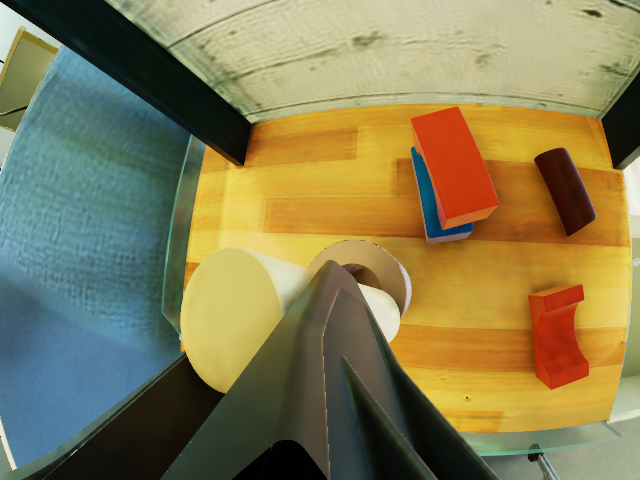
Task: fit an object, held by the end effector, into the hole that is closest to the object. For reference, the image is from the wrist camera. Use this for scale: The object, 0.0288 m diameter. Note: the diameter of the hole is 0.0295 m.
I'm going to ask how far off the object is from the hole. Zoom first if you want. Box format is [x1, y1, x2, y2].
[170, 150, 500, 480]
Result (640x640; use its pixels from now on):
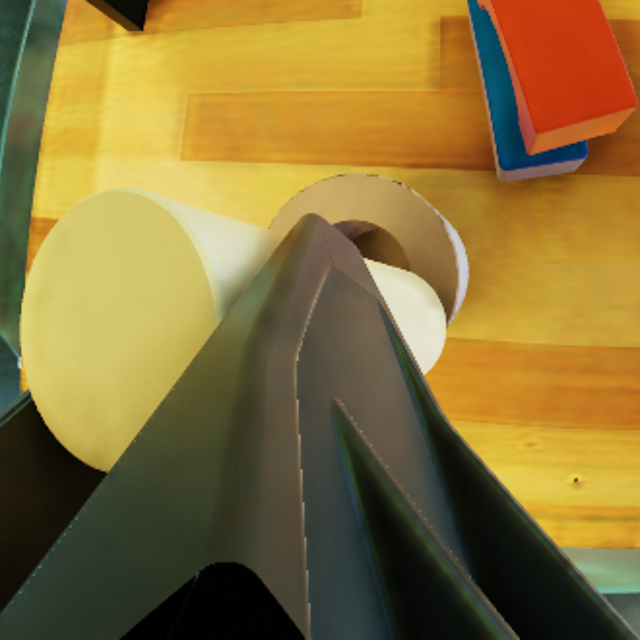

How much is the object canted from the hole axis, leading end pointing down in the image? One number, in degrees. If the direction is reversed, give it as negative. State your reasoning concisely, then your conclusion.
Leading end at (387, 328)
50 mm back along its center line: (288, 332)
If it were straight, that would be at (328, 366)
The difference has a component of 31.2 px up in the image
At about 6.38 px/mm, that's 31.2 / 6.38 = 4.9 mm
Its rear end leans asin(4.9 / 50) = 6° that way, so its leading end points down in the image
Answer: 6

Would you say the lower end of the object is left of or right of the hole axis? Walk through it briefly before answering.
Leading end at (387, 328), hole at (352, 278)
Gap along the axis ≈ 5.3 mm
Pushed straight in, it lands at (391, 325)
Its miss has a component of 39.1 px right
Scale that way ≈ 3.94 px/mm
Offset = 39.1 / 3.94 = 9.9 mm
Answer: right

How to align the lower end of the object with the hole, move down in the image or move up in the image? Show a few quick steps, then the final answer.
Leading end at (387, 328), hole at (352, 278)
Gap along the axis ≈ 5.3 mm
Pushed straight in, it lands at (391, 325)
Its miss has a component of 47.2 px down in the image
Scale that way ≈ 4.0 px/mm
Offset = 47.2 / 4.0 = 11.8 mm
Answer: up

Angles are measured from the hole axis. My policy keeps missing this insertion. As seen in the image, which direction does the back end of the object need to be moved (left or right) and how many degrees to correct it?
Right, 8 degrees

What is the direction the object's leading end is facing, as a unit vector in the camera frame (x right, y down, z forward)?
[0.46, 0.24, 0.85]
